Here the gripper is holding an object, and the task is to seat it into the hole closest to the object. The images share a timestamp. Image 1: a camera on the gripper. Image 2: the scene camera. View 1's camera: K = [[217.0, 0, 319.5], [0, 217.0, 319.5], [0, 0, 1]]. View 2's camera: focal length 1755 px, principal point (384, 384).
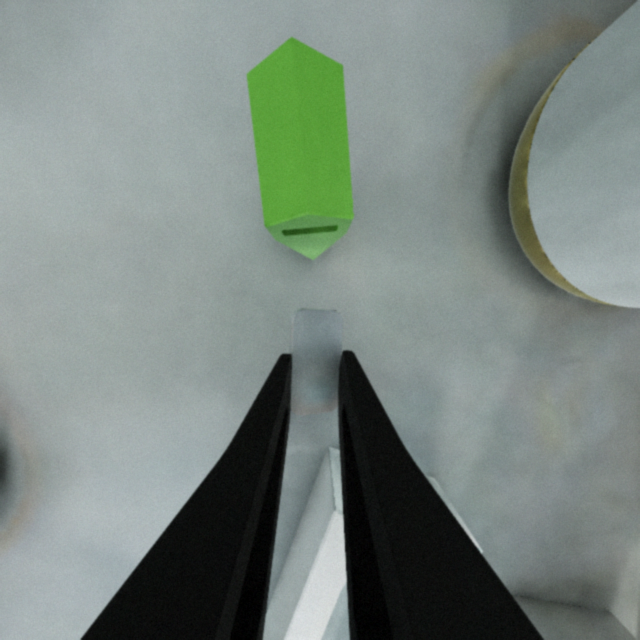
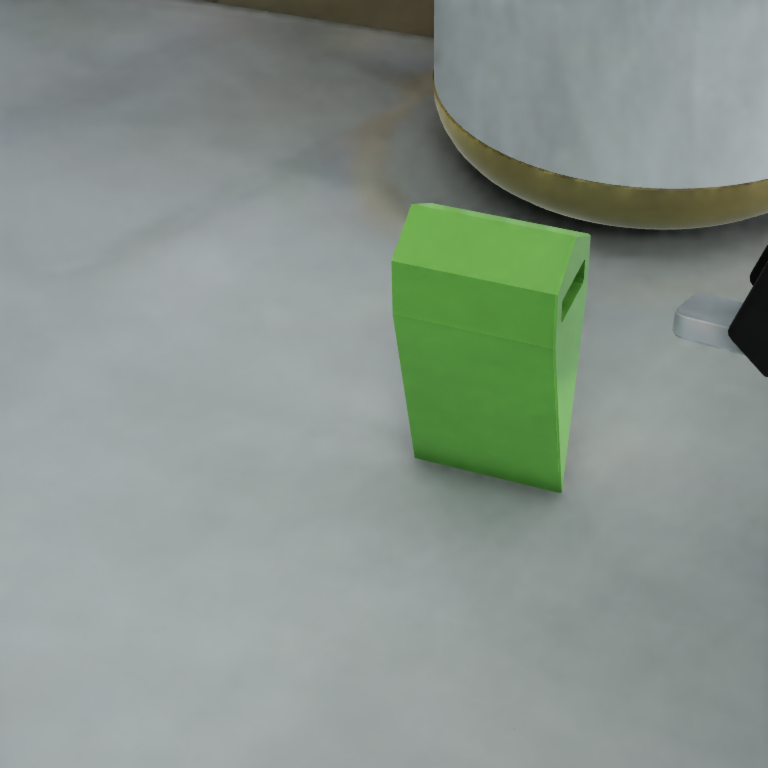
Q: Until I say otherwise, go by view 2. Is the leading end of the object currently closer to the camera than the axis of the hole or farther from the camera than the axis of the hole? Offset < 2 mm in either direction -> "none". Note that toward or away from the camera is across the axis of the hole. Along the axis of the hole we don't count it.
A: none

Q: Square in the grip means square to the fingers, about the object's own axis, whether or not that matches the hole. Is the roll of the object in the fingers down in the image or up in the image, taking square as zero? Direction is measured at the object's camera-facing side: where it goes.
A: Up

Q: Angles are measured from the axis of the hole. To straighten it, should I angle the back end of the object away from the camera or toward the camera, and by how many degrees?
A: Away from the camera, 8 degrees

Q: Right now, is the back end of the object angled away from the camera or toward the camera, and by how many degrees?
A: Toward the camera, 8 degrees

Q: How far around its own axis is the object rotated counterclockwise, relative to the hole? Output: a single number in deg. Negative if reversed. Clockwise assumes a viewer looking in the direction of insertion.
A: -16

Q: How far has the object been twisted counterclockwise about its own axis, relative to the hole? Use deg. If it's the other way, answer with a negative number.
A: -16
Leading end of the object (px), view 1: (317, 308)
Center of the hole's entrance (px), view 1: (310, 230)
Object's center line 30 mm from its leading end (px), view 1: (313, 393)
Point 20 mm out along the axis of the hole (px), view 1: (315, 291)
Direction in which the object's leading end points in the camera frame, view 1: [0.04, -1.00, -0.07]
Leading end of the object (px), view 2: (682, 313)
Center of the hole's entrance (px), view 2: (573, 291)
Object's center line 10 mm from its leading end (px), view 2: (723, 323)
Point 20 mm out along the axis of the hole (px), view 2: (656, 308)
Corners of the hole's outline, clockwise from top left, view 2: (585, 258), (583, 281), (561, 324), (562, 300)
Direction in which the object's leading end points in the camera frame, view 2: [-0.87, -0.25, 0.42]
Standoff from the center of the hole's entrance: 25.9 mm
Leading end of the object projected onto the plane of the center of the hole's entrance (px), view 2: (573, 290)
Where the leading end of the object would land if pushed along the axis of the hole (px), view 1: (309, 230)

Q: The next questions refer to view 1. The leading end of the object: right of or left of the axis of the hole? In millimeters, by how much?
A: Left, 0.1 mm
